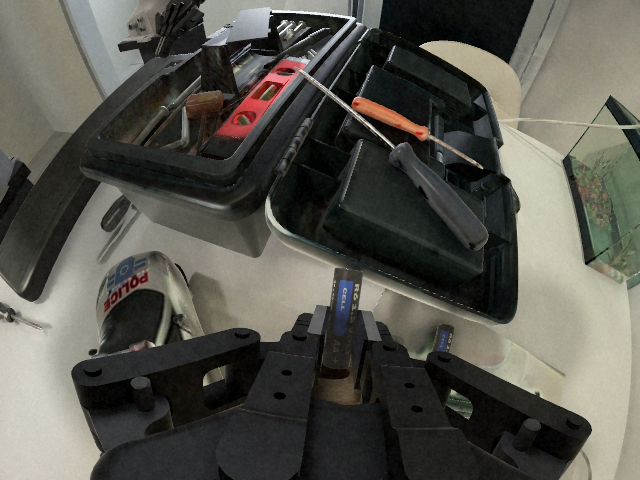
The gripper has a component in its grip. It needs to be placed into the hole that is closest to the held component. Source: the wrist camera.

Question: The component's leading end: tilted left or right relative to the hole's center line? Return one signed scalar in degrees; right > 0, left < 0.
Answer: -1.2
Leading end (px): [335, 366]
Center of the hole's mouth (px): [329, 371]
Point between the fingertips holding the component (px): [341, 332]
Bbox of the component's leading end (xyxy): [321, 361, 349, 371]
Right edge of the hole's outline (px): [350, 373]
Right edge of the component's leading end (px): [349, 367]
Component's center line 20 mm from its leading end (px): [341, 328]
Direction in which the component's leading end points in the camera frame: [-0.13, 0.99, -0.09]
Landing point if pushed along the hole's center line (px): [334, 369]
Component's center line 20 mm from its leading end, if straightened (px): [340, 328]
